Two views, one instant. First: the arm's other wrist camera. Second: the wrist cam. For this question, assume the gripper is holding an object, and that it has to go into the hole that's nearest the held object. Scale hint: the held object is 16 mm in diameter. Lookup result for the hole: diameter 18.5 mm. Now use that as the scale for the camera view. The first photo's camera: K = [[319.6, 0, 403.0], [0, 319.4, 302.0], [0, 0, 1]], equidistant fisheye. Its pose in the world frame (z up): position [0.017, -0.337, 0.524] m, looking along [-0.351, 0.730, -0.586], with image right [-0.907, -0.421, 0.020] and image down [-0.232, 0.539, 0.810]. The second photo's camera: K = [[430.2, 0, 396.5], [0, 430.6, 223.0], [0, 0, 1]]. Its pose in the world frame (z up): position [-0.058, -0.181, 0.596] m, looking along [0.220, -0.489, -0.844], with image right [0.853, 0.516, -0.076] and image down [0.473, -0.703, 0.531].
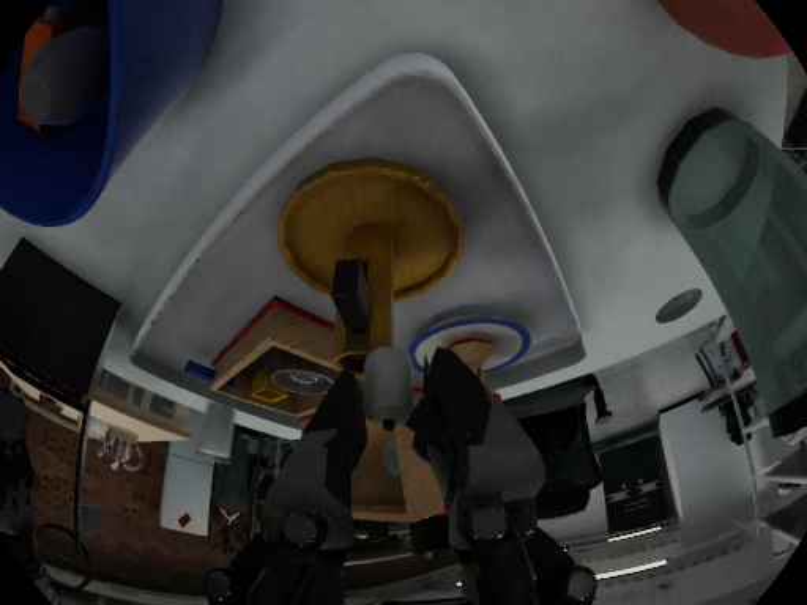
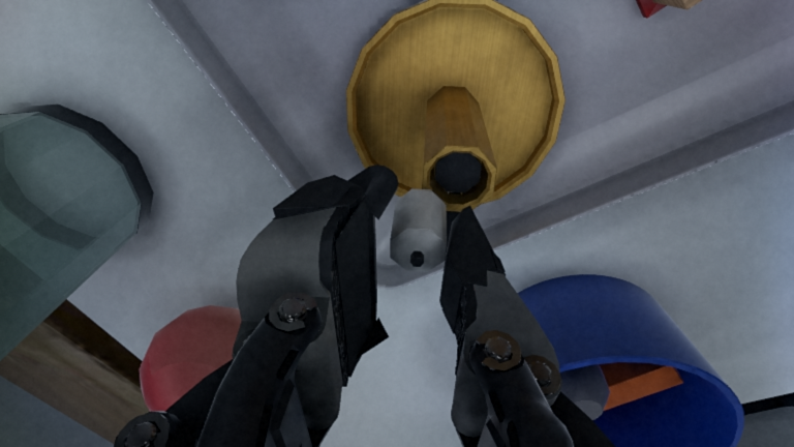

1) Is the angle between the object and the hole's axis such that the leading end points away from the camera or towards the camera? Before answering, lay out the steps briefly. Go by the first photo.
If it were straight, the object would be seen about 64° from end-on
It's seen about 59° from end-on
Its back end leans 64 - 59 = 5° towards the camera, so its leading end points away from the camera
So: away
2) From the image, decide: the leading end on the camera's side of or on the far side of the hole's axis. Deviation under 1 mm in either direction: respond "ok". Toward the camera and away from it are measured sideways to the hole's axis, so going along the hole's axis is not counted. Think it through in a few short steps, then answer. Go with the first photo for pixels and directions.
The first photo: leading end at (389, 357), hole at (362, 365)
The second photo: leading end at (420, 207), hole at (458, 180)
Let g be the gap along the axis, d the offset away from the first photo's camera, and s the offset to the right in the first photo
s ≈ 9.7 mm
In the first photo it looks -3.4 mm out along the axis: 0.91 g + 0.41 d - 0.02 s = -3.4
In the second photo it looks 7.2 mm out along the axis: 0.45 g - 0.84 d - 0.32 s = 7.2
Solving: g = 1.6 mm, d = -11.4 mm
So: camera's side
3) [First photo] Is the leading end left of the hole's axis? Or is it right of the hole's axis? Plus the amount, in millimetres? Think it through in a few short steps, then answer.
Leading end at (389, 357), hole at (362, 365)
Gap along the axis ≈ 1.6 mm
Pushed straight in, it lands at (389, 353)
Its miss has a component of 26.1 px right
Scale that way ≈ 2.68 px/mm
Offset = 26.1 / 2.68 = 9.7 mm
So: right, 9.7 mm
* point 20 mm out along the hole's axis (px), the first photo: (361, 414)
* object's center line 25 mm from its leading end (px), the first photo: (388, 423)
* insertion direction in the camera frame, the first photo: [-0.02, -0.81, 0.59]
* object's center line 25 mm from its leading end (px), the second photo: (417, 258)
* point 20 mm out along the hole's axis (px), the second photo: (461, 212)
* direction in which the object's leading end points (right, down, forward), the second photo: [0.08, -0.60, 0.79]
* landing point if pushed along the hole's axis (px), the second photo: (420, 204)
